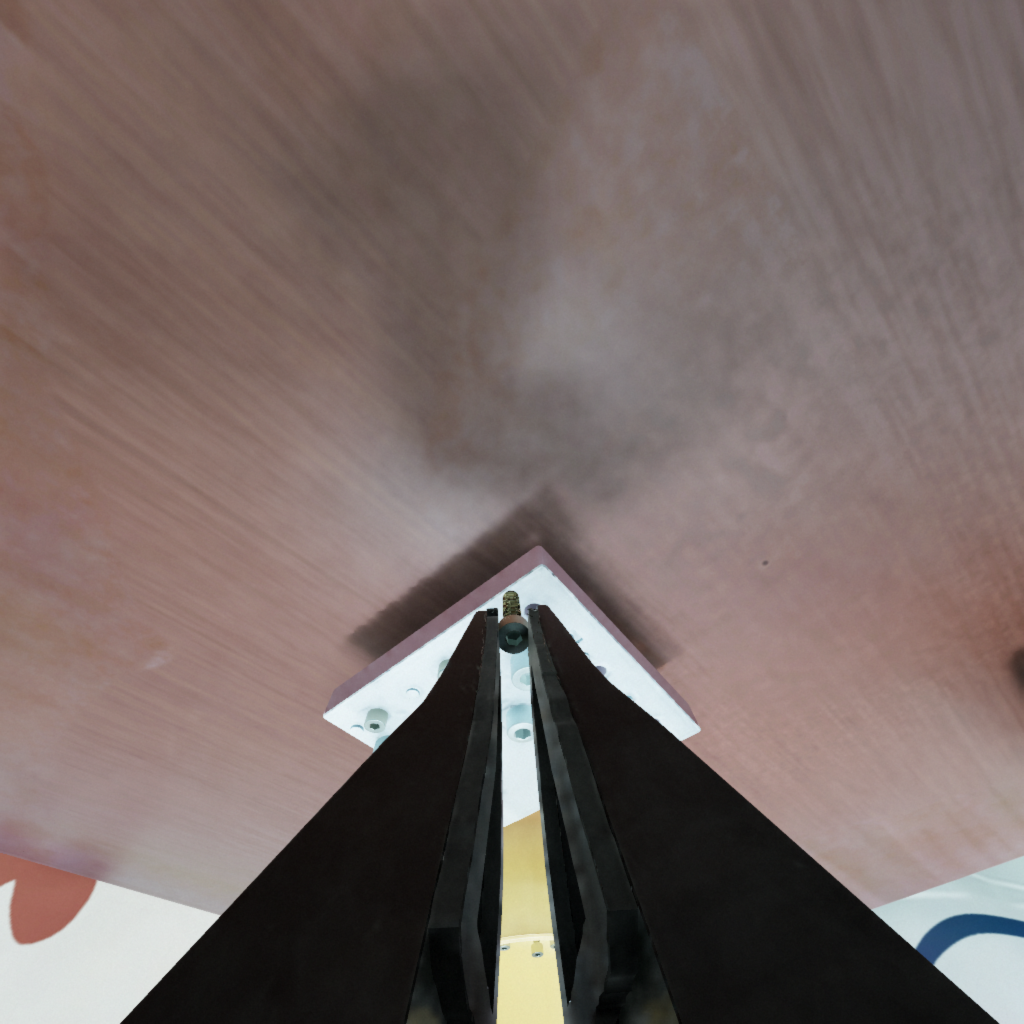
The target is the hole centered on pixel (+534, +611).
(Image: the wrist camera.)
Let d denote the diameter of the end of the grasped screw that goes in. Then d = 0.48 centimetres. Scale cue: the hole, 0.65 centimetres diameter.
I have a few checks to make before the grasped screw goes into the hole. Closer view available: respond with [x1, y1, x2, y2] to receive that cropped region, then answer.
[420, 500, 660, 740]
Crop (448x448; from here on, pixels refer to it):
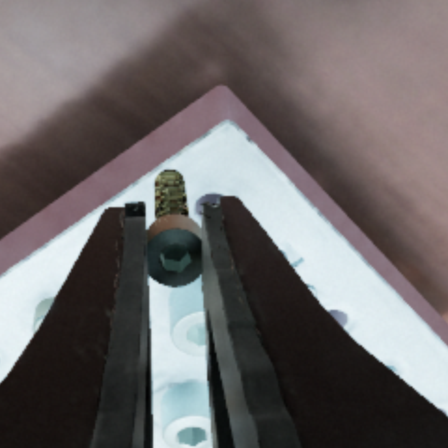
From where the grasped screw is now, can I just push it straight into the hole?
No. Tilt the grasped screw's back end 15.5° further from the camera, pivoting on its leading end. Move the grasped screw 7.0 mm to the right and 16.5 mm further from the camera. Then slide it straight in.
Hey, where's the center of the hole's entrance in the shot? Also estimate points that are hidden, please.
[213, 208]
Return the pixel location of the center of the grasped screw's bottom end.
[168, 180]
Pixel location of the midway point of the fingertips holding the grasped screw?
[174, 239]
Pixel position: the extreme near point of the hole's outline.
[211, 194]
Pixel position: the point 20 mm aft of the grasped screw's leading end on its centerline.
[173, 240]
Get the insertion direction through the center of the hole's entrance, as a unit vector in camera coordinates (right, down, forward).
[-0.04, -0.45, 0.89]
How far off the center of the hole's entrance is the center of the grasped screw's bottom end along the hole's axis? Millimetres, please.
11.3 mm
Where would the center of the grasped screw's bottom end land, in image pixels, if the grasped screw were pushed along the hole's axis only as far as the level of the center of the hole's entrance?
[166, 138]
